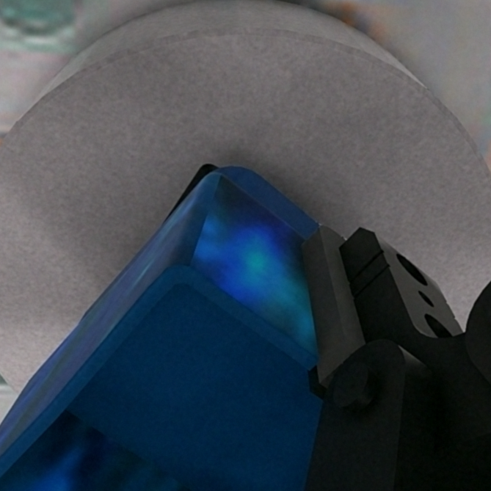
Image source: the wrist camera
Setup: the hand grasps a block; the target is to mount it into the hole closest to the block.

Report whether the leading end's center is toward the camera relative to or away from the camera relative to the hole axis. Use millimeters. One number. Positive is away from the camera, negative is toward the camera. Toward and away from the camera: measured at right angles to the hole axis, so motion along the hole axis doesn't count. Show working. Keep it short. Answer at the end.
Leading end at [246, 327], hole at [243, 300]
Gap along the axis ≈ 27.5 mm
Pushed straight in, it lands at [241, 259]
Its miss has a component of 40.8 px toward the camera
Scale that way ≈ 3.06 px/mm
Offset = 40.8 / 3.06 = 13.3 mm
Final answer: -13.3
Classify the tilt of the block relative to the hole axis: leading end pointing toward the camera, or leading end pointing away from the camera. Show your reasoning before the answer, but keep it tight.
If it were straight, the block would be seen about 40° from end-on
It's seen about 33° from end-on
Its tail end leans 40 - 33 = 7° toward the camera, so its leading end points away from the camera
Final answer: away
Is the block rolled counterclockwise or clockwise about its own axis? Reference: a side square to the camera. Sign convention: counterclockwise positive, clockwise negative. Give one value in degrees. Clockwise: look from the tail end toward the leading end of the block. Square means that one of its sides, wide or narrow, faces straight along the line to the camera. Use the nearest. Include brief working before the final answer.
Across its leading end, its midline runs from [141, 248] to [342, 399]
Square to the camera, that would run from [115, 311] to [376, 343]
So it's rolled about 34° clockwise
Final answer: -34
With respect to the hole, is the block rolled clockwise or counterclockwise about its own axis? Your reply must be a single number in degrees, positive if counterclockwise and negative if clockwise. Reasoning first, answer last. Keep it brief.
Across its leading end, its midline runs from [141, 248] to [342, 399]
Matched to the hole, that would run from [132, 259] to [351, 390]
So it's rolled about 7° clockwise
Final answer: -7
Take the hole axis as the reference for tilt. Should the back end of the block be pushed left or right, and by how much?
Right, 6°
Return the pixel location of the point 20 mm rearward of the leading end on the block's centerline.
[239, 385]
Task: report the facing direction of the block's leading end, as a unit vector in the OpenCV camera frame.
[0.03, -0.37, 0.93]
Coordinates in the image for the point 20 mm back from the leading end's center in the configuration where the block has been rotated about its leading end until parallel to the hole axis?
[252, 394]
